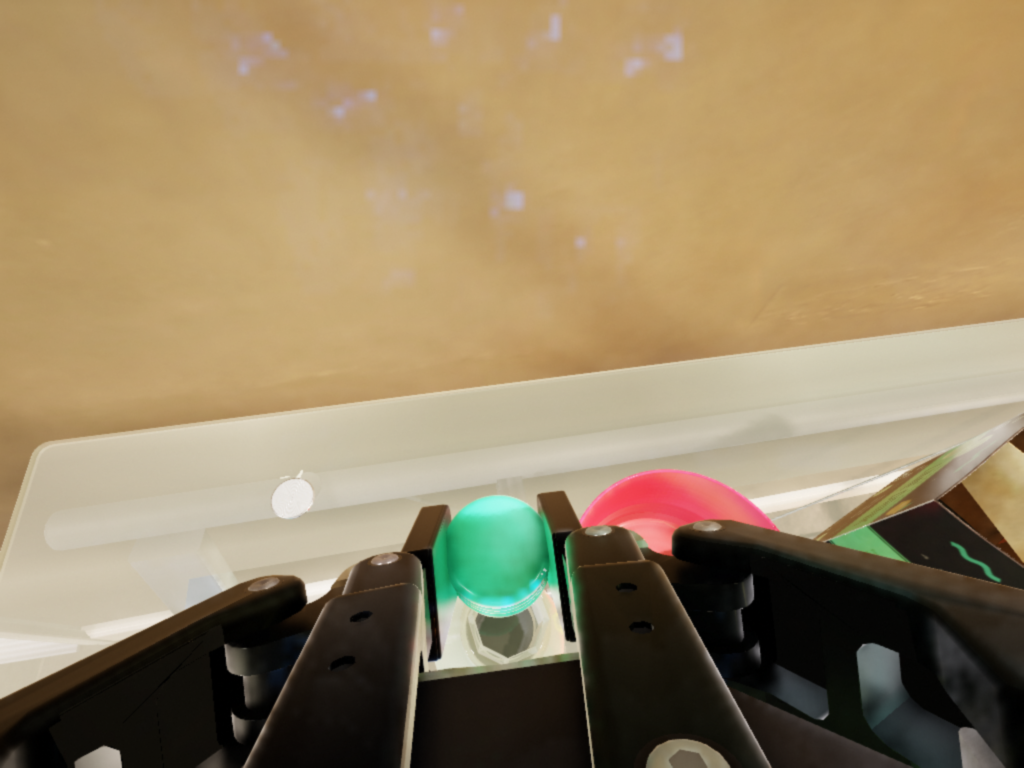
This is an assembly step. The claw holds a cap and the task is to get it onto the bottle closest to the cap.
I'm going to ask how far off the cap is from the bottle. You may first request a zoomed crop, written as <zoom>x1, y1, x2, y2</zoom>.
<zoom>380, 360, 710, 690</zoom>
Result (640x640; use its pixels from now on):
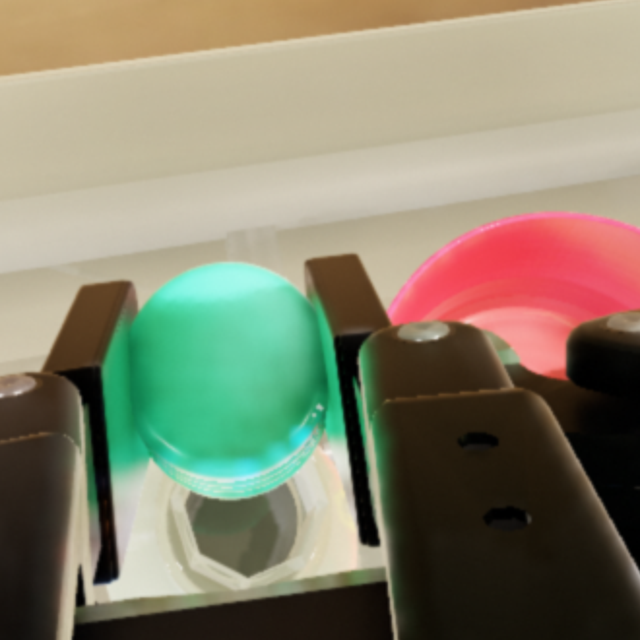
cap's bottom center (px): [232, 395]
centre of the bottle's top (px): [250, 500]
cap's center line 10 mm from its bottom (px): [228, 375]
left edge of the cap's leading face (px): [136, 396]
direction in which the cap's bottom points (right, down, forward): [0.03, 0.56, 0.83]

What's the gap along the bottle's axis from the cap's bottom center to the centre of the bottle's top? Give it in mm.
Hard to tell from nearly end-on: about 0 to 11 mm. A side view would settle it.
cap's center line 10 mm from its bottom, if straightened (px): [235, 379]
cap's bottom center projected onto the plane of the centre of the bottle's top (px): [231, 400]

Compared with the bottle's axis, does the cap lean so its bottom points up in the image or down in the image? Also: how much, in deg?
2.9 degrees down

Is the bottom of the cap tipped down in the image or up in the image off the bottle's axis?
down

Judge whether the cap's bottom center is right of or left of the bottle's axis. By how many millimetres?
2.6 mm left

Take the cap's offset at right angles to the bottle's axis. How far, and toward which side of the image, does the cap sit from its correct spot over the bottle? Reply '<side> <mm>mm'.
left 2.6mm

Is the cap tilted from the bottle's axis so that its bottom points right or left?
right

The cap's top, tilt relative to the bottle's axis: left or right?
left

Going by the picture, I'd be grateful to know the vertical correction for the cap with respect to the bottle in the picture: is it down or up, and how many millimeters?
Down, 12.5 mm
